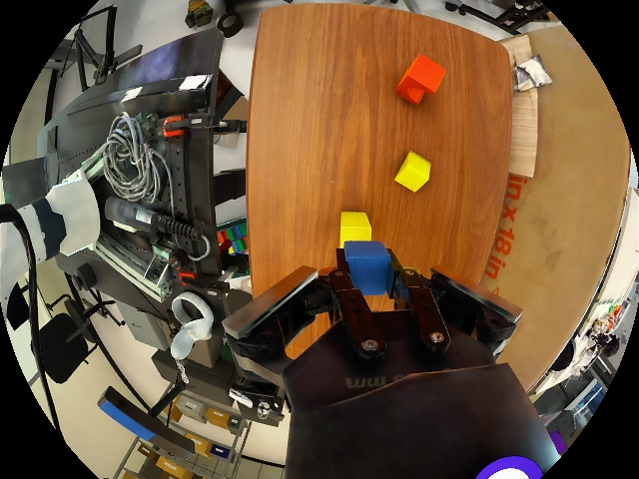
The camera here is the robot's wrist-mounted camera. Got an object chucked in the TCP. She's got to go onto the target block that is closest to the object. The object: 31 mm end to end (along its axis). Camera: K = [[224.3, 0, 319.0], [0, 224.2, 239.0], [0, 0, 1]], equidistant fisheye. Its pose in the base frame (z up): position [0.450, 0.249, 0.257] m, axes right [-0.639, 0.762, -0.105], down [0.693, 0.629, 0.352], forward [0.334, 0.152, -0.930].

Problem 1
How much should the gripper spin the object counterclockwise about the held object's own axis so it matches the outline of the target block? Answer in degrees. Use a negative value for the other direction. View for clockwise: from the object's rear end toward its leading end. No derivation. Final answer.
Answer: 1.3
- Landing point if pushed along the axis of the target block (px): [358, 241]
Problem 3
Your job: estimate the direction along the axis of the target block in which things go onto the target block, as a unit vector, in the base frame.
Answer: [0.00, 0.00, -1.00]
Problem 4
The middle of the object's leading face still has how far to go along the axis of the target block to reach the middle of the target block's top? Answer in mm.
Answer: Unclear at this size: probably 25 to 48 mm. A closer look would settle it.
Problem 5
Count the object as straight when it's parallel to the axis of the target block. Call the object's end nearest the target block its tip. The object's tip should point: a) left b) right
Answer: b
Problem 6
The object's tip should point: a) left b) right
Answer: b
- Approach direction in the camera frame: [0.10, -0.35, 0.93]
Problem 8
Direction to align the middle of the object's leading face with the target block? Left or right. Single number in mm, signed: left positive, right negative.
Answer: 3.0
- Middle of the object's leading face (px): [361, 258]
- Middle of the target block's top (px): [355, 242]
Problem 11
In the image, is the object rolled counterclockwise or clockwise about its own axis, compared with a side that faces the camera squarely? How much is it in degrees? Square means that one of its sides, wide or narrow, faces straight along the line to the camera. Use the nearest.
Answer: Clockwise, 20.2°
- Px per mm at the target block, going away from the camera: 1.0
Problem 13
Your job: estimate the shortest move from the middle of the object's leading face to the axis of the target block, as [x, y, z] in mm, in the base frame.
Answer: [2.4, -1.8, 0.0]
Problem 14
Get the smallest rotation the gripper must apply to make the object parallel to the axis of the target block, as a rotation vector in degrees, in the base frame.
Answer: [3, 3, 0]
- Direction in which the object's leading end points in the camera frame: [0.04, -0.35, 0.94]
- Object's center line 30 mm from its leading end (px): [366, 277]
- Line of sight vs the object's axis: 26.5°
